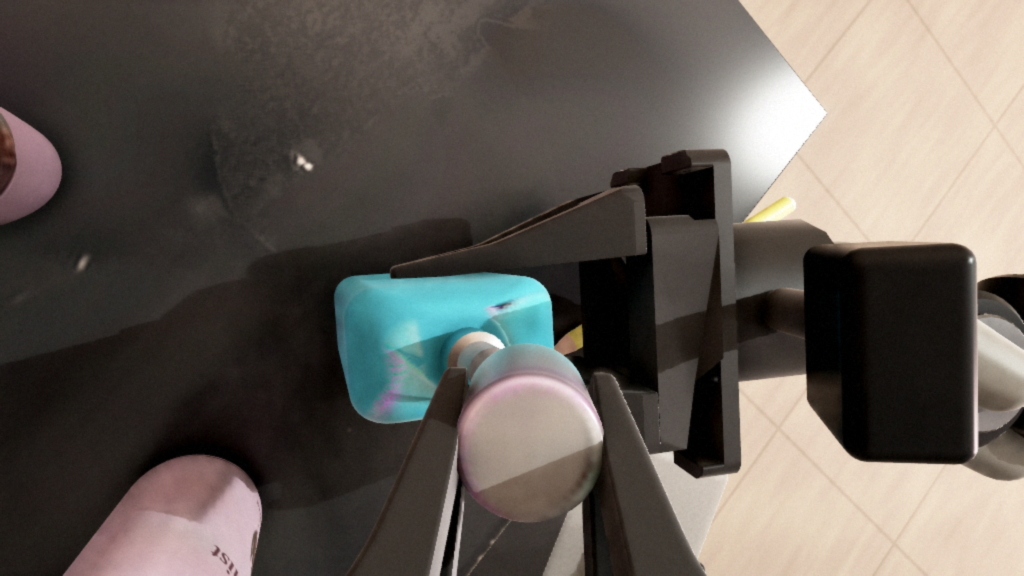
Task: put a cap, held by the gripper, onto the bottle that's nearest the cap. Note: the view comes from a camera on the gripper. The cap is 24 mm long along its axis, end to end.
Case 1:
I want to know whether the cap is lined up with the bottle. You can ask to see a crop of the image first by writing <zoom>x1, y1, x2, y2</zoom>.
<zoom>430, 310, 690, 570</zoom>
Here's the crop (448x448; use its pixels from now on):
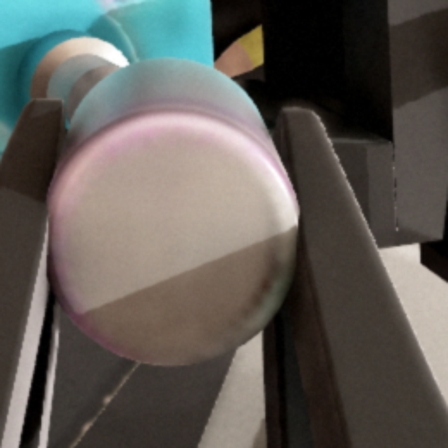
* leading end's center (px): x=166, y=160
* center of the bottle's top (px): x=107, y=107
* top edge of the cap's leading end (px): x=167, y=57
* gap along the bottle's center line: 19 mm
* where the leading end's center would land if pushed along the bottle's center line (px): x=113, y=122
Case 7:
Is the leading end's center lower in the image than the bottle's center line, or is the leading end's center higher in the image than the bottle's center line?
lower
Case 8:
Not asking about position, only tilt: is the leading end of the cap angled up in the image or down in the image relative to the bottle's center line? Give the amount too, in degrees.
2 deg up
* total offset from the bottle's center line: 2 mm
